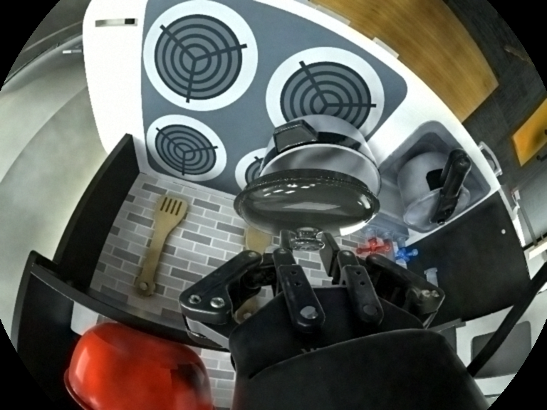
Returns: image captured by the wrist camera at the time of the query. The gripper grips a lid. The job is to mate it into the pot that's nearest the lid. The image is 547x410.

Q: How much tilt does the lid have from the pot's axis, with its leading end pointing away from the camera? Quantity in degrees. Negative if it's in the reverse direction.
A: -12

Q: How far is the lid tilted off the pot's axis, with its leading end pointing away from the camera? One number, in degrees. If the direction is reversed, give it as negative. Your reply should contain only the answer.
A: -12

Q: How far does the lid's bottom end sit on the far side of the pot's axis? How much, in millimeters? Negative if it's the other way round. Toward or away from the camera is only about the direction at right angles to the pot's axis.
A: -16.6

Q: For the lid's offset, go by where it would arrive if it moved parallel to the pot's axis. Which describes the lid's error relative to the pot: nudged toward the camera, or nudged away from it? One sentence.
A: It's nudged toward the camera.
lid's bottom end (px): (306, 203)
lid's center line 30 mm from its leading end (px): (306, 237)
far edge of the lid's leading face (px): (308, 223)
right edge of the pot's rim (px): (376, 192)
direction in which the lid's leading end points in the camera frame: [0.06, -0.92, 0.38]
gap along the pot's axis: 23.4 mm
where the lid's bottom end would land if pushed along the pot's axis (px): (306, 182)
